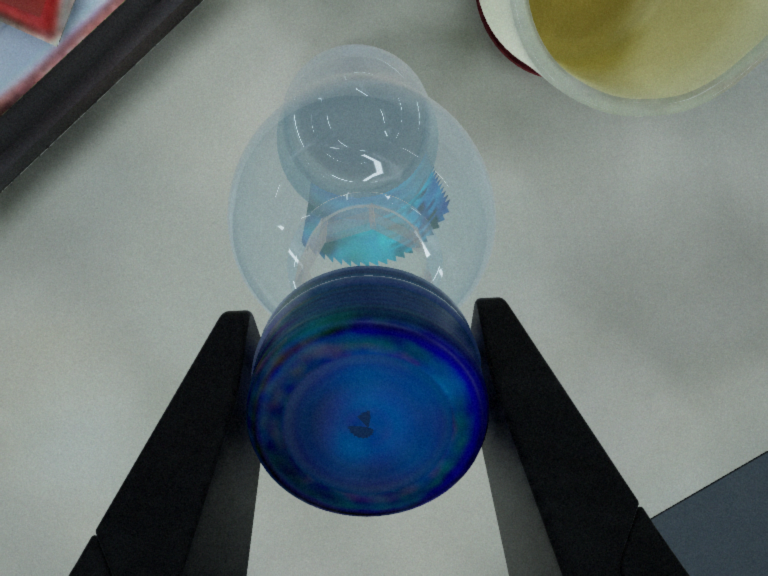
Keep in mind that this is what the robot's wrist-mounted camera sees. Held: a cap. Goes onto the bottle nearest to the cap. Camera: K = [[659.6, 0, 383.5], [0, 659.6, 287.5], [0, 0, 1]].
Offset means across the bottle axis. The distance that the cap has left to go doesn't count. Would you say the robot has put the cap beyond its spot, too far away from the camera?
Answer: No

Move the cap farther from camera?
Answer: Yes

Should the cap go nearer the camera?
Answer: No
